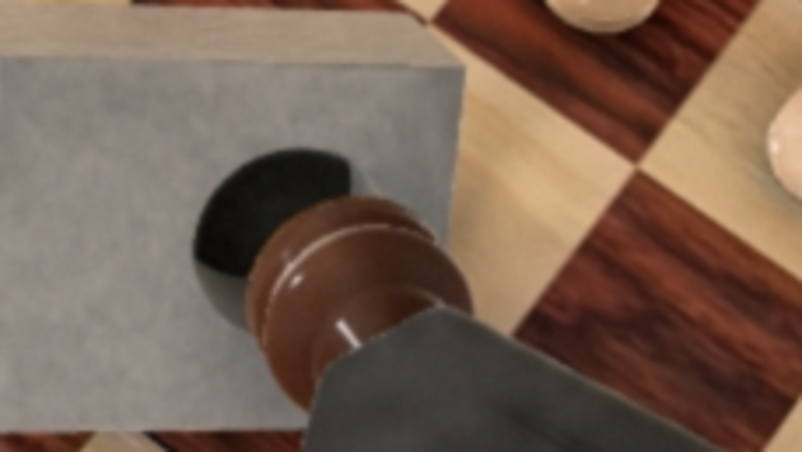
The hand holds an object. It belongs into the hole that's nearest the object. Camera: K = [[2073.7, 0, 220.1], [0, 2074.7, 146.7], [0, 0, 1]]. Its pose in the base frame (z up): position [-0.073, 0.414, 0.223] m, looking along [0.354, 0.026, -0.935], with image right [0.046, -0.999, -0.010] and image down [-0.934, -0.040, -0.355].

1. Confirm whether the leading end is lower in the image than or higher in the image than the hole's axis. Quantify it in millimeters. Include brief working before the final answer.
Leading end at (346, 290), hole at (293, 245)
Gap along the axis ≈ 20.1 mm
Pushed straight in, it lands at (293, 209)
Its miss has a component of 35.9 px up in the image
Scale that way ≈ 10.19 px/mm
Offset = 35.9 / 10.19 = 3.5 mm
So: Higher, 3.5 mm

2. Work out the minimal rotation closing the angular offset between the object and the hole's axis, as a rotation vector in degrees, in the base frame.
[-3, 5, -1]

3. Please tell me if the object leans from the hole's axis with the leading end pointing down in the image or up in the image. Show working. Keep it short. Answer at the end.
Leading end at (346, 290)
10 mm back along its center line: (382, 348)
If it were straight, that would be at (376, 337)
The difference has a component of 11.5 px down in the image
At about 11.76 px/mm, that's 11.5 / 11.76 = 1.0 mm
Its rear end leans asin(1.0 / 10) = 6° that way, so its leading end points up in the image
So: Up

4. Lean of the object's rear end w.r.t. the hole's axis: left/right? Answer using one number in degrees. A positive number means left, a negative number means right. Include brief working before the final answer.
Leading end at (346, 290)
10 mm back along its center line: (382, 348)
If it were straight, that would be at (376, 337)
The difference has a component of 6.2 px right
At about 12.39 px/mm, that's 6.2 / 12.39 = 0.5 mm
Its rear end leans asin(0.5 / 10) = 3° that way, so its leading end points left
So: -3

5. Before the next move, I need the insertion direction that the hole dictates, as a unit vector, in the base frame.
[0.61, 0.22, -0.76]

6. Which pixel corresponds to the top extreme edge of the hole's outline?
(294, 148)

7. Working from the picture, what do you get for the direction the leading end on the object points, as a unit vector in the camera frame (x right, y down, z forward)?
[-0.23, -0.39, 0.89]
